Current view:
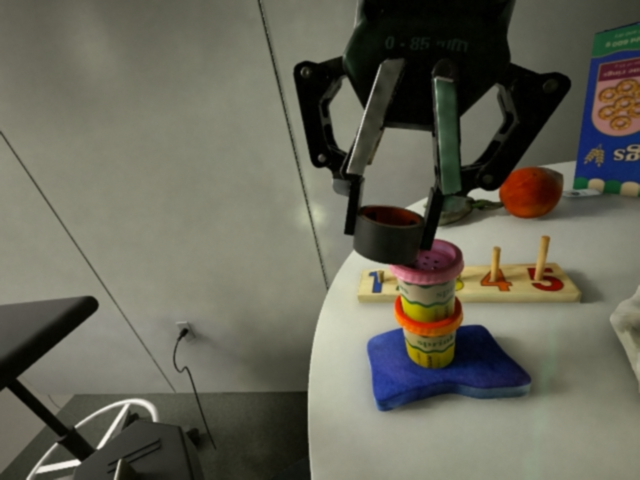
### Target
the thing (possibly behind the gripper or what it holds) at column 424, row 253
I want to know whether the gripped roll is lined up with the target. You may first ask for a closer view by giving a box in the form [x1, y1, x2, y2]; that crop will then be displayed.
[270, 130, 530, 390]
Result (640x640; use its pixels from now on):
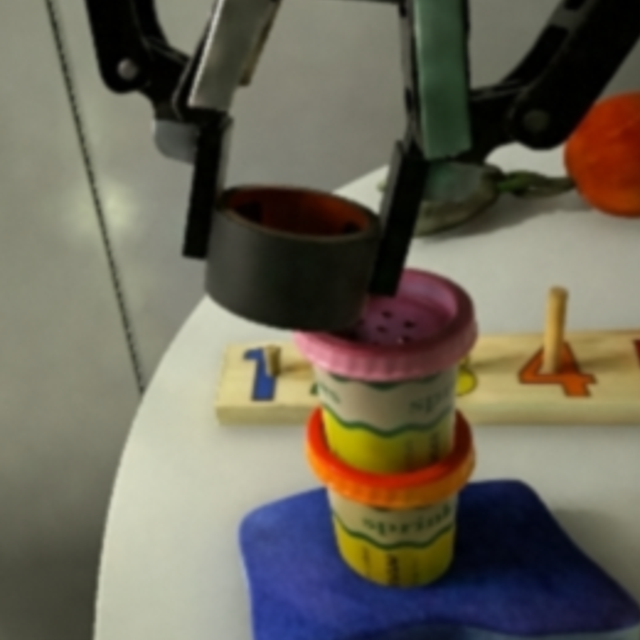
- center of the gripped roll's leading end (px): (282, 292)
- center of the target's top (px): (380, 303)
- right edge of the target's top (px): (473, 298)
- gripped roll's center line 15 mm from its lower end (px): (290, 245)
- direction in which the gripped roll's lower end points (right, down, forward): [-0.07, 0.90, 0.42]
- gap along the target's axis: 10.4 mm
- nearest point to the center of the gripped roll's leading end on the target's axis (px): (379, 273)
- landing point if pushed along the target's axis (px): (285, 323)
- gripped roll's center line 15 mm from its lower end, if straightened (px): (276, 246)
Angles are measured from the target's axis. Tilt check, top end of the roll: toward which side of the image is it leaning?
Right
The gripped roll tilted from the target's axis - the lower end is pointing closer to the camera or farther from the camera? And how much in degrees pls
5° closer
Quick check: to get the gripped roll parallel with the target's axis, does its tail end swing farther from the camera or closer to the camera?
closer
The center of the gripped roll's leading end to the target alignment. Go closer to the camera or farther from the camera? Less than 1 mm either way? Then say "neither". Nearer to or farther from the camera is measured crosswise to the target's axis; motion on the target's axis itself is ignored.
farther
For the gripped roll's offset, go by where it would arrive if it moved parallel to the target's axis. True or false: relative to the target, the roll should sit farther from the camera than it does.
True
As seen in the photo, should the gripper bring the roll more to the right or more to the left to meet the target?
It should bring it more to the right.
